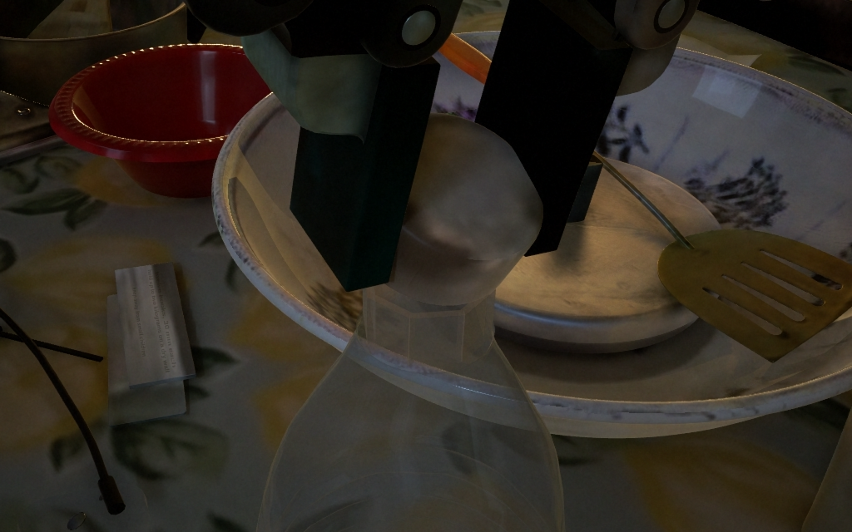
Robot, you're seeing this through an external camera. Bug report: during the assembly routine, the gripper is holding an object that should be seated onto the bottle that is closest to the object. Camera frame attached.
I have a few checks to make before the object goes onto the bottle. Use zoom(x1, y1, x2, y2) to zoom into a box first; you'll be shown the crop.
zoom(240, 120, 580, 460)
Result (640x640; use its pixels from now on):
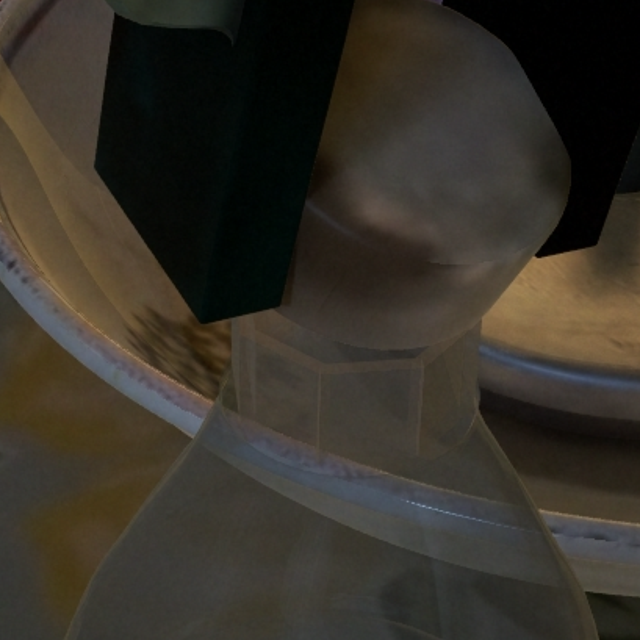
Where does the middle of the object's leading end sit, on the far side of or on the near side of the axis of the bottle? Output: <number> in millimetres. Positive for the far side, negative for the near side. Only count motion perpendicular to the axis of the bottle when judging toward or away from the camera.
-3
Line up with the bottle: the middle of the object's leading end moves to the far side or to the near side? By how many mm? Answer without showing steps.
Far side, 3 mm
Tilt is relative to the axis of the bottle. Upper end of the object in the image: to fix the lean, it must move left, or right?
left
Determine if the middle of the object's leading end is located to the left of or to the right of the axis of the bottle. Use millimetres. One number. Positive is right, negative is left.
0
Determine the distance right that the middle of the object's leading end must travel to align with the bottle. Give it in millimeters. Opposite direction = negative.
0
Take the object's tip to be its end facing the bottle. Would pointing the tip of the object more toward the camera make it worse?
No
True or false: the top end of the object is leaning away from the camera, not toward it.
False
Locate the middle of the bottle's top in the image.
x=353, y=296
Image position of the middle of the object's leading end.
x=352, y=213
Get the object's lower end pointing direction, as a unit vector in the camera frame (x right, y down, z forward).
[-0.34, 0.53, 0.77]
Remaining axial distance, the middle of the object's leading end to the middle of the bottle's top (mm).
11 mm
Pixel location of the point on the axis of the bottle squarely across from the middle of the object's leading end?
x=357, y=196
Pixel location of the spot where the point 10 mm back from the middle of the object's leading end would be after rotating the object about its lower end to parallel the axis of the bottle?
x=356, y=111
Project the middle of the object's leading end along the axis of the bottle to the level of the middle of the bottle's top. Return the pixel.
x=348, y=314
